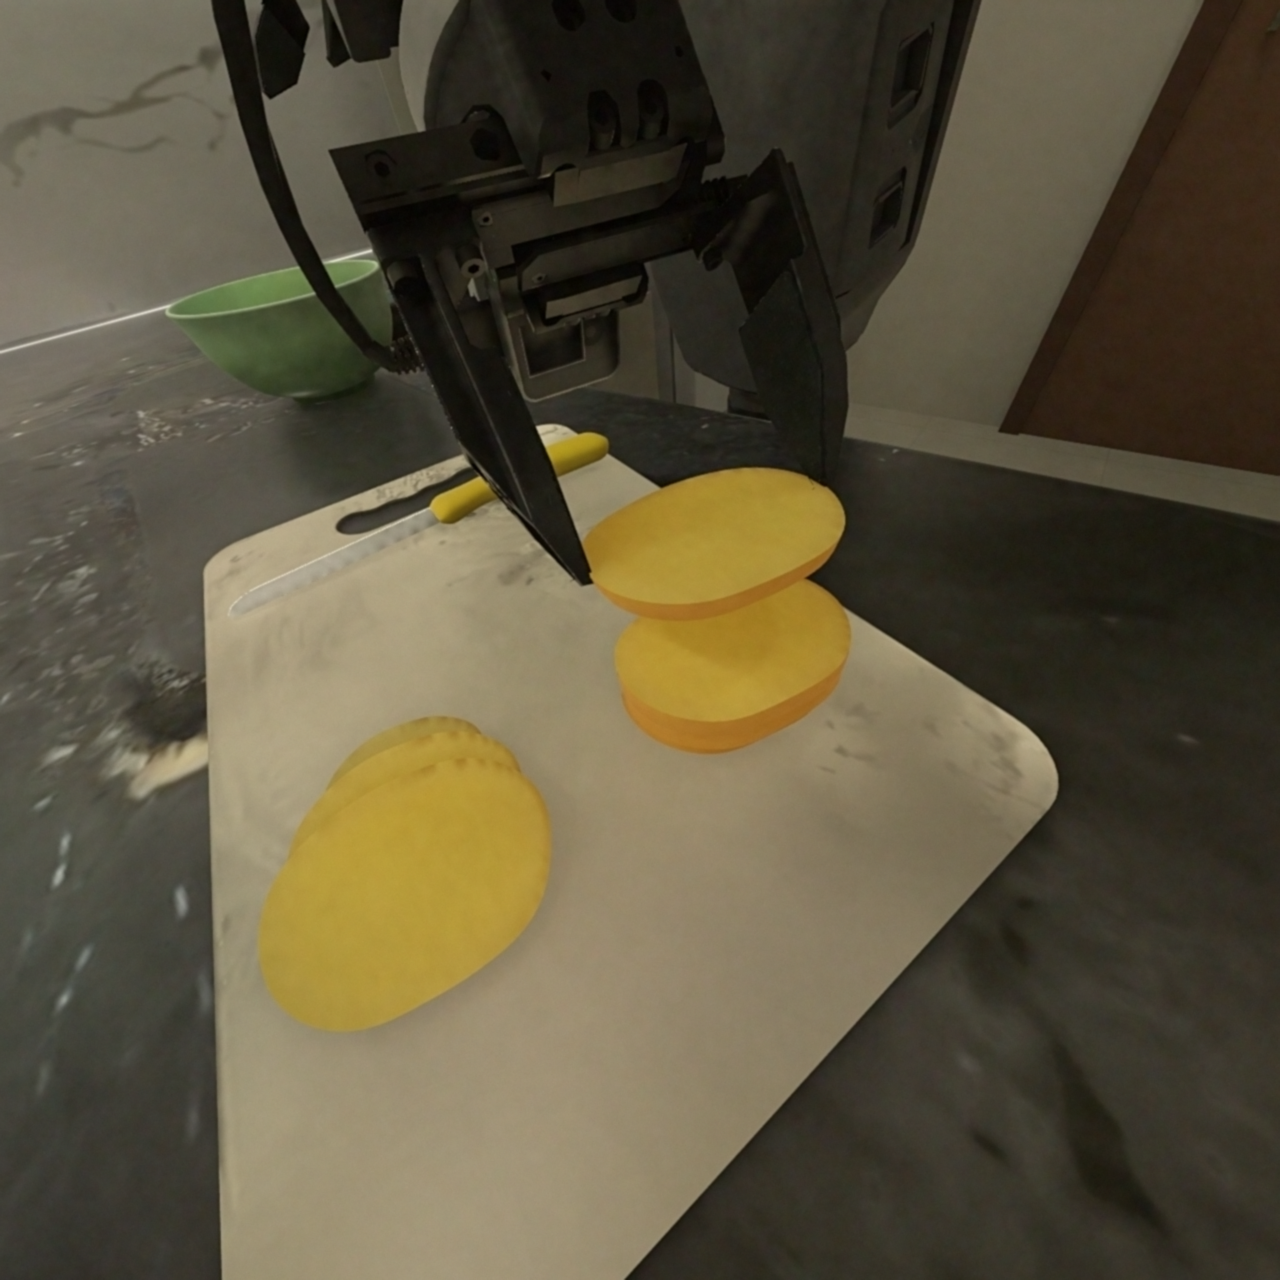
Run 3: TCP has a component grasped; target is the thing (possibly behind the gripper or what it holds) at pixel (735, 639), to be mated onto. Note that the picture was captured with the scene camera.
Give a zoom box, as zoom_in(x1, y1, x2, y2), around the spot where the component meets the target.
zoom_in(460, 330, 980, 850)
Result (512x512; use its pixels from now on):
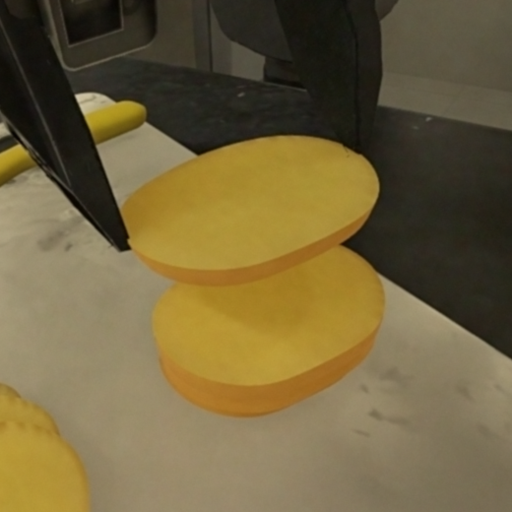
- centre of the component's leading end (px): [248, 211]
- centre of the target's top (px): [270, 304]
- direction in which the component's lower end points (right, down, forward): [0.12, 0.68, 0.73]
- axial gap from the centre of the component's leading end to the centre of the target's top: 26.2 mm
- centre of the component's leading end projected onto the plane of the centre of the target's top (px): [247, 277]

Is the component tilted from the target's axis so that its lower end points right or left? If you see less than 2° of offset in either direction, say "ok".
ok

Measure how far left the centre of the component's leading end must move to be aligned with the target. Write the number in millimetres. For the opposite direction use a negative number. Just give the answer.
-7.5

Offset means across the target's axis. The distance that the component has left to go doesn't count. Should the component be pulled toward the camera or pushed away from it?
pulled

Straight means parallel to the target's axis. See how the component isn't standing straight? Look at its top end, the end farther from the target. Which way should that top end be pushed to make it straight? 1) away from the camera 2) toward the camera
2

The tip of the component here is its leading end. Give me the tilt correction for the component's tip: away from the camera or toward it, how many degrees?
Away from the camera, 2°
